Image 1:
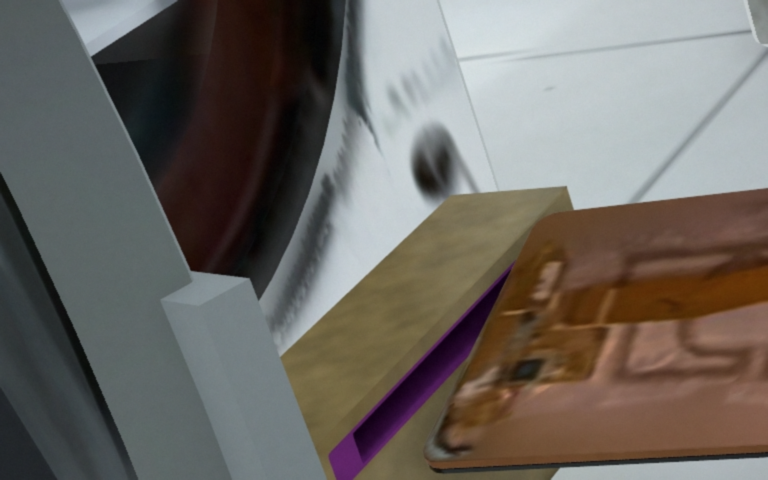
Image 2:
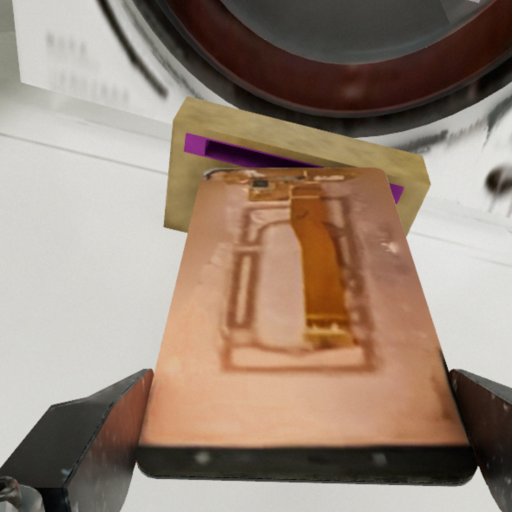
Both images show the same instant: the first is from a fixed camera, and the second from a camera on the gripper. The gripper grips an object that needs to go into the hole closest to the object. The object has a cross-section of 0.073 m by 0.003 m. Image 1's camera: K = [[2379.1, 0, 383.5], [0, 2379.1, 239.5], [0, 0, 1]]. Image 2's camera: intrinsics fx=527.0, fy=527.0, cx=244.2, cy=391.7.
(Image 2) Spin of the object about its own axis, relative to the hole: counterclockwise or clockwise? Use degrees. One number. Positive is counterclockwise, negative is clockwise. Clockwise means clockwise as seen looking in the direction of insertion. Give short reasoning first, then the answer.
Across its leading end, its midline runs from (208, 171) to (378, 170)
Matched to the hole, that would run from (209, 152) to (373, 188)
So it's rolled about 12° counterclockwise
So: 12
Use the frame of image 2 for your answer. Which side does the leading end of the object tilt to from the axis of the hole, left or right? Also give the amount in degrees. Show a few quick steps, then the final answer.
Leading end at (292, 171)
50 mm back along its center line: (294, 234)
If it were straight, that would be at (285, 233)
The difference has a component of 9.8 px right
At about 2.94 px/mm, that's 9.8 / 2.94 = 3.3 mm
Its rear end leans asin(3.3 / 50) = 4° that way, so its leading end points left
So: left, 4°
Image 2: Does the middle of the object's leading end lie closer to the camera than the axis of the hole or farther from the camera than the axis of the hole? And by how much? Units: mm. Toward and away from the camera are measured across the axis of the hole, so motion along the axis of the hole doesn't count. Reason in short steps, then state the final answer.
Image 2: leading end at (292, 171), hole at (294, 169)
Image 1: leading end at (482, 337), hole at (454, 347)
Let g be the gap along the axis, d the offset away from image 2's camera, and s the offset to the right in image 2
s ≈ -0.6 mm
In image 2 it looks 0.7 mm out along the axis: 0.39 g + 0.92 d = 0.7
In image 1 it looks 5.5 mm out along the axis: 0.84 g + 0.33 d + 0.44 s = 5.5
Solving: g = 7.9 mm, d = -2.6 mm
So: closer, 2.6 mm
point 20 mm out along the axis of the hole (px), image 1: (541, 344)
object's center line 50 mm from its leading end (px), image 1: (720, 317)
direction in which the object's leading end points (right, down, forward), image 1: [-0.85, 0.09, 0.52]
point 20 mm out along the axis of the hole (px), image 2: (291, 190)
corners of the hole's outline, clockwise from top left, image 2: (206, 139), (384, 183), (378, 197), (204, 154)
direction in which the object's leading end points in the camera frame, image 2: [0.05, -0.72, 0.69]
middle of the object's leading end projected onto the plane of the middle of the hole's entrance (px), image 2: (293, 162)
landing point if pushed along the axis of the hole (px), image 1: (448, 338)
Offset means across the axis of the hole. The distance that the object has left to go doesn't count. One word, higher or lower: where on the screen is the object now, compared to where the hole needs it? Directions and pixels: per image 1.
higher
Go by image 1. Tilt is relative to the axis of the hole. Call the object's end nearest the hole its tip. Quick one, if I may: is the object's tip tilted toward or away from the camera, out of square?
Toward
